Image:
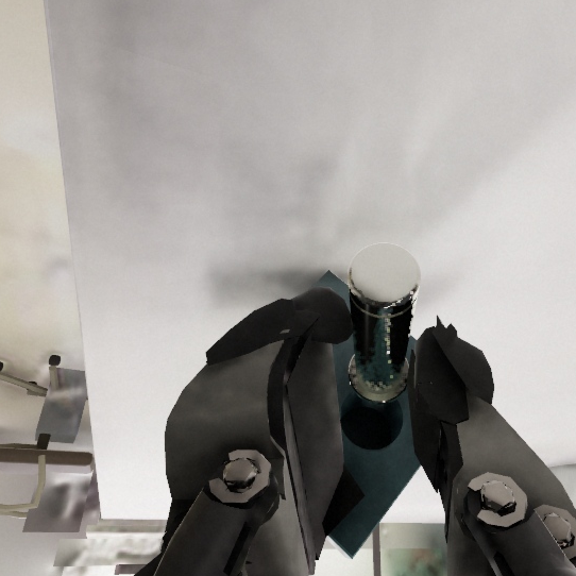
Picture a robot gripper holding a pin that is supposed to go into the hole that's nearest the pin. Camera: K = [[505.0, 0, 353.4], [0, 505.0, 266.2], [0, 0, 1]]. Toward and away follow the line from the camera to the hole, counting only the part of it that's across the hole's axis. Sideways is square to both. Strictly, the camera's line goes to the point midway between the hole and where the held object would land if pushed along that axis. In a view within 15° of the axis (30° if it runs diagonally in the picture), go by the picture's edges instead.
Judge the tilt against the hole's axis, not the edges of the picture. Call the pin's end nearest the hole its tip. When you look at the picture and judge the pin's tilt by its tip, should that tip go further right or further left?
The tip should go further left.

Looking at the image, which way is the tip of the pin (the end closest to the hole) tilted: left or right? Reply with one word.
right

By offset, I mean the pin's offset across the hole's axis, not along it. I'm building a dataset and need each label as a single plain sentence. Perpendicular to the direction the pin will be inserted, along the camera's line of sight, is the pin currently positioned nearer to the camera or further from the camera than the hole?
It is positioned further from the camera.

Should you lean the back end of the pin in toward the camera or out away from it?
away

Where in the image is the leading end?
[378, 374]

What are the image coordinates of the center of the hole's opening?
[371, 416]

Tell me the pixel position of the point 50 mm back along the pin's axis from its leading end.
[383, 293]

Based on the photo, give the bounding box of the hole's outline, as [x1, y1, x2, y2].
[340, 385, 402, 449]

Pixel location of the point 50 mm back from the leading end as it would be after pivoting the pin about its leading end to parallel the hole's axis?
[411, 288]

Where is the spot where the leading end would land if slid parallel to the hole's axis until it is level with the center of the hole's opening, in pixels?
[372, 392]

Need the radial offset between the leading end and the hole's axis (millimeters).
7 mm
